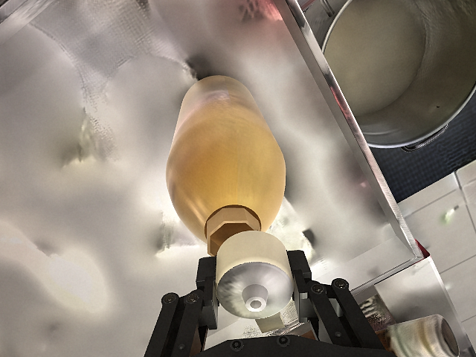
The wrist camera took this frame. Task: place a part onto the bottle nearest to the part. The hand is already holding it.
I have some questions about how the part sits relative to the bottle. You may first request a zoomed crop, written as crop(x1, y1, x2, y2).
crop(190, 180, 350, 340)
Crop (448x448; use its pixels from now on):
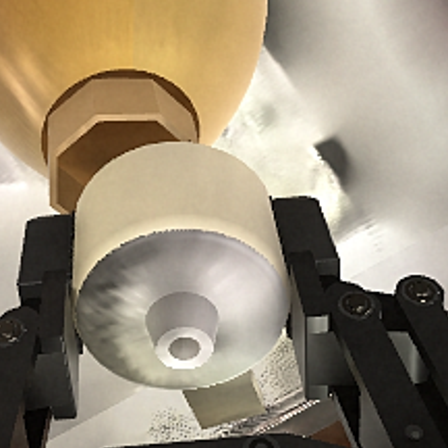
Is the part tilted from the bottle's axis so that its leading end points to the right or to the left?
right
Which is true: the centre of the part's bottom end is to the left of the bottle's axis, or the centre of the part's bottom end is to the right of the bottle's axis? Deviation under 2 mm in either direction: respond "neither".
right
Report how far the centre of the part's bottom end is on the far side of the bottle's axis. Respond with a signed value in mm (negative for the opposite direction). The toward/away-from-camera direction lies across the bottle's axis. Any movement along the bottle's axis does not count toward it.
3.6
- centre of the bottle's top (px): (125, 178)
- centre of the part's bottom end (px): (173, 220)
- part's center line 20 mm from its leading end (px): (179, 297)
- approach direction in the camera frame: [-0.10, -0.43, 0.90]
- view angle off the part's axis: 39 degrees
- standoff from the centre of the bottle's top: 10.5 mm
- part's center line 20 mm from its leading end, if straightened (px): (190, 298)
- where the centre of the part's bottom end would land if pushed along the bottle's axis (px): (166, 186)
